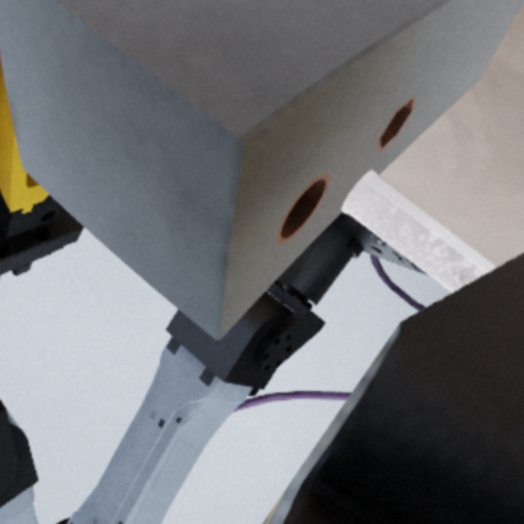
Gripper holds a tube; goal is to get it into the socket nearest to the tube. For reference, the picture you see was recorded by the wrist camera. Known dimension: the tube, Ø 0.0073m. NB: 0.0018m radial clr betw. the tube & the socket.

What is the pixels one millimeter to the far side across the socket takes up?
1.7
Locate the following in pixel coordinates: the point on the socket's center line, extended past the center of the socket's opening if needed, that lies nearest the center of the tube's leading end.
[335, 232]
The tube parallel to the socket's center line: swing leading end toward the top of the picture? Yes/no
No
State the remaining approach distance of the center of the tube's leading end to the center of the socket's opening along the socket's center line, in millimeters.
6.1 mm
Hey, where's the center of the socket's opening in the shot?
[303, 209]
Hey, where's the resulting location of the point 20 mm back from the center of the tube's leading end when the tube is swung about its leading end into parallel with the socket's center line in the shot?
[471, 271]
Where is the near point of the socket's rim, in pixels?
[294, 204]
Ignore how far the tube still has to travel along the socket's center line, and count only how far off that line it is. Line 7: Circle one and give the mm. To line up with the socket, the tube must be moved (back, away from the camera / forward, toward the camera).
Back, away from the camera, 4.3 mm
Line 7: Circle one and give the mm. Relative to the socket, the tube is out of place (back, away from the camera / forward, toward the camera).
Forward, toward the camera, 4.3 mm
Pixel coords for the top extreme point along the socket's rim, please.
[324, 179]
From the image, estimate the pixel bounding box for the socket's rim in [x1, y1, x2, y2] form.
[281, 179, 325, 238]
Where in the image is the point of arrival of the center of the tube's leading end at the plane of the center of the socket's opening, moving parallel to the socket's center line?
[324, 166]
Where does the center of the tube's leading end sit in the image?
[357, 190]
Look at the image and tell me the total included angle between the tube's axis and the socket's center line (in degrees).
2°
